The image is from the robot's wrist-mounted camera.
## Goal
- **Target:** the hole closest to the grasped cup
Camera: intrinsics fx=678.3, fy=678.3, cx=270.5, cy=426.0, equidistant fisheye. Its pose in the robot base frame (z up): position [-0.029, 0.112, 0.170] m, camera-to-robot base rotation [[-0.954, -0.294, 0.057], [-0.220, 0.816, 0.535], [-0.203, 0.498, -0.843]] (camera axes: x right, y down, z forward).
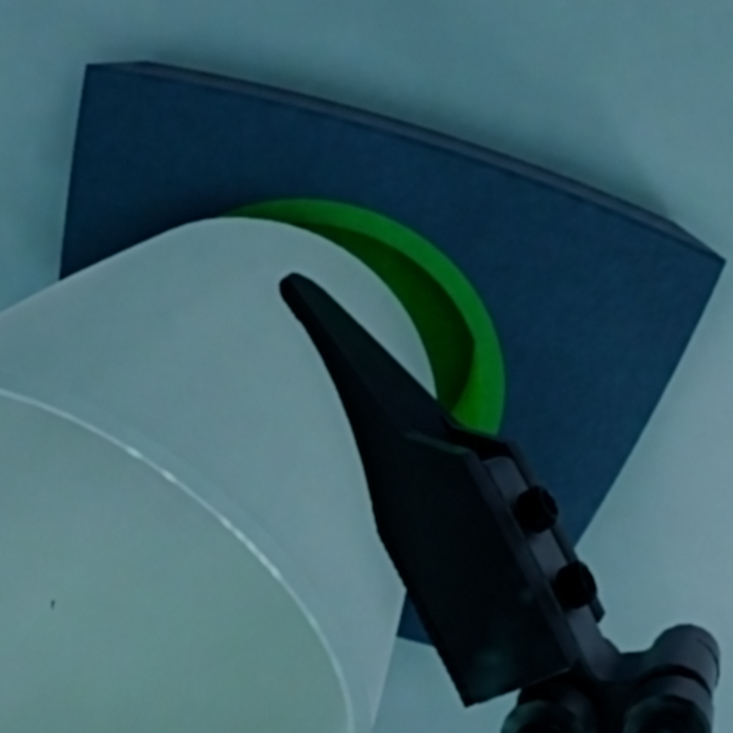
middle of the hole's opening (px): (306, 394)
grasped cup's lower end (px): (256, 392)
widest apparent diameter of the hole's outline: 344 px
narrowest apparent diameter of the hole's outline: 304 px
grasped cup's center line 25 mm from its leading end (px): (210, 452)
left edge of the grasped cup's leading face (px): (106, 319)
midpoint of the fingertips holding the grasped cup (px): (135, 402)
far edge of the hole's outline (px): (252, 517)
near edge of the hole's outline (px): (374, 237)
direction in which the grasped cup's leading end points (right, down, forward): [0.32, -0.48, 0.82]
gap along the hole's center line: 1.15 cm
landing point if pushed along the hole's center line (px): (268, 368)
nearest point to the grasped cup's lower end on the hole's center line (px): (297, 419)

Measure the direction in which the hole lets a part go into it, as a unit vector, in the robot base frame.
[0.00, 0.00, -1.00]

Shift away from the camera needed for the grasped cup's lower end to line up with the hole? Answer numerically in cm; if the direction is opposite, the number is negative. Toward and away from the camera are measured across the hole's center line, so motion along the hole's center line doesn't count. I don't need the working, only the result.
0.24

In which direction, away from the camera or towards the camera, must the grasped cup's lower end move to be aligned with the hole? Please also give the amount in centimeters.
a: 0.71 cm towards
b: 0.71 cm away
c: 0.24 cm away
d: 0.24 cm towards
c

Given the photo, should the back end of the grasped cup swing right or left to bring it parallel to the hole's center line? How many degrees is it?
right, 7°

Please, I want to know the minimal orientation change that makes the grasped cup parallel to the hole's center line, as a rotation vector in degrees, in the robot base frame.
[1, -7, 0]

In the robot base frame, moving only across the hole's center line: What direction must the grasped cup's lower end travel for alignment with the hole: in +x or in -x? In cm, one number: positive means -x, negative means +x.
0.98

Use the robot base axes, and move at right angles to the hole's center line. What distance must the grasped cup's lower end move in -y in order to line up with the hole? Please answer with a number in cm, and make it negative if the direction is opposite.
-0.35

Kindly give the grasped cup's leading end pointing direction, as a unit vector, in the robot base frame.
[-0.12, -0.02, -0.99]
